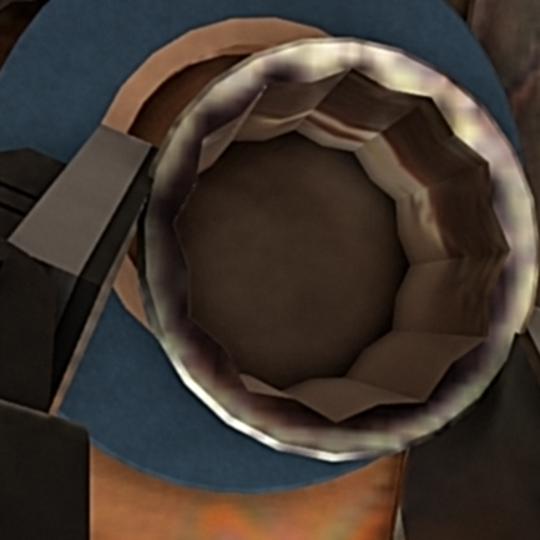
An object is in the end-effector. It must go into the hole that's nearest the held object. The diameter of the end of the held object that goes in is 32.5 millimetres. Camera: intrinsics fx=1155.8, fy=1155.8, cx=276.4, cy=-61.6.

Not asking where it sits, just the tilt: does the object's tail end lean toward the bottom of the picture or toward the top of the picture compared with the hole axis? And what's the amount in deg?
up, 5.5°
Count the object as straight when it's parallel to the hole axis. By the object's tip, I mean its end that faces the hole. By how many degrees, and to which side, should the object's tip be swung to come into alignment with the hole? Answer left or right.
3.3 degrees, left
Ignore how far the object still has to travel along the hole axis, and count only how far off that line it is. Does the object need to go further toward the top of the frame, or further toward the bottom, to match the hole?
Further toward the top
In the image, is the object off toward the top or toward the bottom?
Bottom
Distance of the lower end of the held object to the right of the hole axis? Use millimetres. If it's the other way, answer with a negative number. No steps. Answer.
1
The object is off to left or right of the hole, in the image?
Right
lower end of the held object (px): (276, 259)
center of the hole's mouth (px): (261, 188)
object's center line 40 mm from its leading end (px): (343, 237)
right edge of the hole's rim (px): (401, 188)
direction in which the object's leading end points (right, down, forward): [-0.14, 0.31, 0.94]
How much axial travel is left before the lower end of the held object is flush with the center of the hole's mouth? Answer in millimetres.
Can't tell exactly when looking along the axis: roughly 0 to 10 mm. A side view would settle it.
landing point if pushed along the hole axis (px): (269, 258)
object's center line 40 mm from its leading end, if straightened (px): (371, 285)
